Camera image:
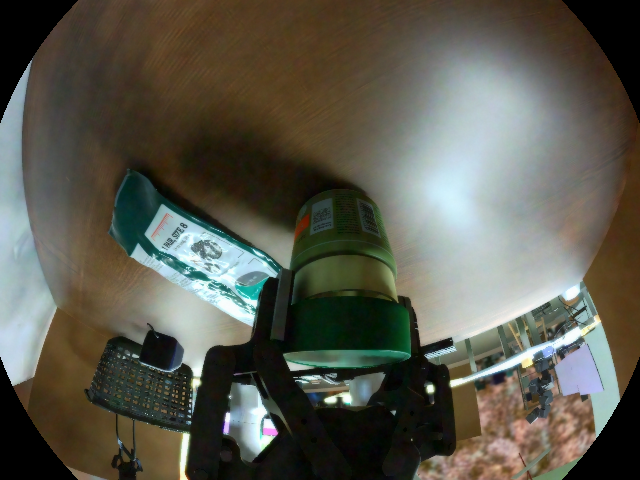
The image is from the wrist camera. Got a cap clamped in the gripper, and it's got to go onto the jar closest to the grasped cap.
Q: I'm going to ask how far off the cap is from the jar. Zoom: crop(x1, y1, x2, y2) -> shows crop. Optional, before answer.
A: crop(220, 190, 450, 420)
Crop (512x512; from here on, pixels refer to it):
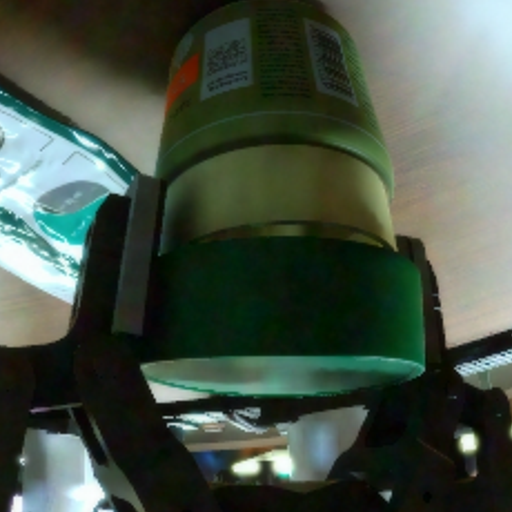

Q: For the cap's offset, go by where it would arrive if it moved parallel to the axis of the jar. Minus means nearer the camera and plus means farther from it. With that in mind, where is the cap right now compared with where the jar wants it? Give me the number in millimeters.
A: -4.1 mm

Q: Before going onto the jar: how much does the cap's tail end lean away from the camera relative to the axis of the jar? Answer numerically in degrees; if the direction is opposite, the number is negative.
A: 5

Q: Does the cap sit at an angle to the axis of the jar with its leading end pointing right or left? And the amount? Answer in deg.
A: right, 3 degrees

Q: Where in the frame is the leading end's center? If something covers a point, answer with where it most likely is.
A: [279, 291]

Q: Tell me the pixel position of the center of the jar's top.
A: [279, 281]

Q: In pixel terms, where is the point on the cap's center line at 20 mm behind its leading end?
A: [278, 371]

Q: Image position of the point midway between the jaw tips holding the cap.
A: [279, 224]

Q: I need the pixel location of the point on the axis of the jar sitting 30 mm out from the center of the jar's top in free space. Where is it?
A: [284, 395]

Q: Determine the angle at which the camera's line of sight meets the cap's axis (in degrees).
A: 72 degrees

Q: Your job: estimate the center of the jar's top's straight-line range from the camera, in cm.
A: 13.5 cm

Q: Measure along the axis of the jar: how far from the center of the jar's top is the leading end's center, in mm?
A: 4.5 mm

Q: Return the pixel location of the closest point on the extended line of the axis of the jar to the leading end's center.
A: [279, 297]

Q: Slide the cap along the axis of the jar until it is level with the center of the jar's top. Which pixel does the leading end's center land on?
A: [278, 275]
